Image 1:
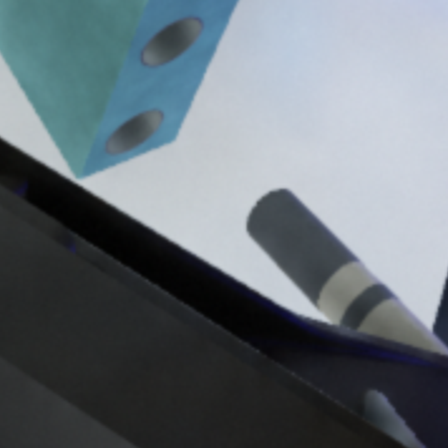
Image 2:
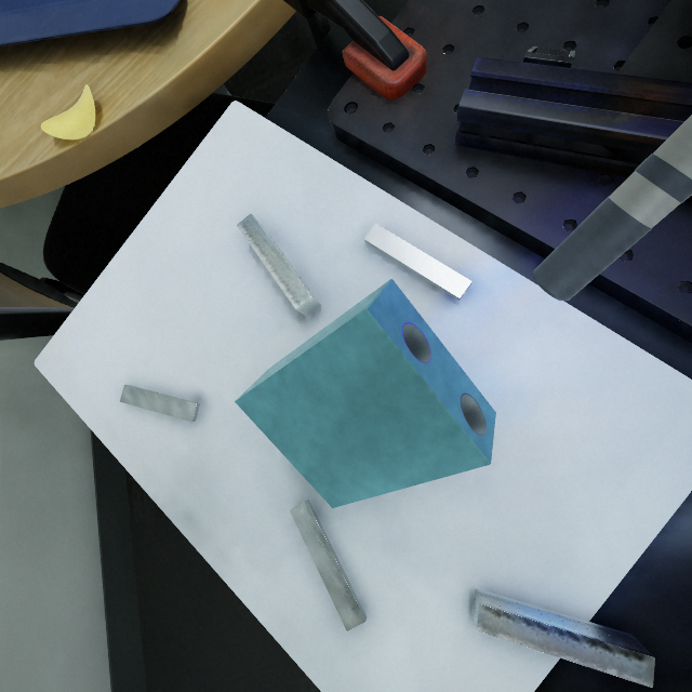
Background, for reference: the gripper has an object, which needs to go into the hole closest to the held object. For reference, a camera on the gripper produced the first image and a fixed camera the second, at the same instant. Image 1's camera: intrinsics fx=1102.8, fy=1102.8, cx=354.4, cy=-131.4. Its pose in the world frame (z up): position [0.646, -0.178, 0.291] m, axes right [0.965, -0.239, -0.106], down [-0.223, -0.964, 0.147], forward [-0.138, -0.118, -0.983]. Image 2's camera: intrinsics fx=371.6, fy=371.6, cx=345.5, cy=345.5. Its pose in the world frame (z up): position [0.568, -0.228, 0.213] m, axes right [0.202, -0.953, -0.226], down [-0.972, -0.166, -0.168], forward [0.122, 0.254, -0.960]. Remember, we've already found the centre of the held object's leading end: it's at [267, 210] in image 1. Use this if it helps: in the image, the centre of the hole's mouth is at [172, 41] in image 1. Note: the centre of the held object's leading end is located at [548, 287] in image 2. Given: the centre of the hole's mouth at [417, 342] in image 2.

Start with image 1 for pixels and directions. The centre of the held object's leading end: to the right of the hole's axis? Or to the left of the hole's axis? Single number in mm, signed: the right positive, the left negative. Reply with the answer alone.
-3.0

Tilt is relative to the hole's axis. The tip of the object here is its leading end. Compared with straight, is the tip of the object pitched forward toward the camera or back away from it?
The tip is pitched back away from the camera.

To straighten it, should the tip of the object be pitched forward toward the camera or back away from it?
The tip should be pitched forward toward the camera.

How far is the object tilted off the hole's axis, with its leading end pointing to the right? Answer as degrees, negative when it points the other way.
-8

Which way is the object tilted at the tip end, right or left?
Left

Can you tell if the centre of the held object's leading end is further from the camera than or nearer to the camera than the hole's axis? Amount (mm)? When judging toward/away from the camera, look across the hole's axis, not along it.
Further, 1.8 mm

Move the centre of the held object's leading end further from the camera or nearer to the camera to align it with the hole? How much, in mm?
Nearer, 1.8 mm

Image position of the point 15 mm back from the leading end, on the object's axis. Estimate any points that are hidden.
[328, 273]

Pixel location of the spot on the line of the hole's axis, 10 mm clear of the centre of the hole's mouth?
[203, 86]

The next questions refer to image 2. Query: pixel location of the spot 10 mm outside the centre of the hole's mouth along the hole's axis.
[449, 324]

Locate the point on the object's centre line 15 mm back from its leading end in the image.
[614, 226]

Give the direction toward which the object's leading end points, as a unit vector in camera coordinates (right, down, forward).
[-0.44, 0.63, 0.65]

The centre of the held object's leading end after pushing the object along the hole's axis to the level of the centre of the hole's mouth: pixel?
[423, 354]

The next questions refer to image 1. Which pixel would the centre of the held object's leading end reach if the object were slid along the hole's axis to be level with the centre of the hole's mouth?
[160, 56]

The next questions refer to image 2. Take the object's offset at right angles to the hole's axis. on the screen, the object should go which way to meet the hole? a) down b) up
b
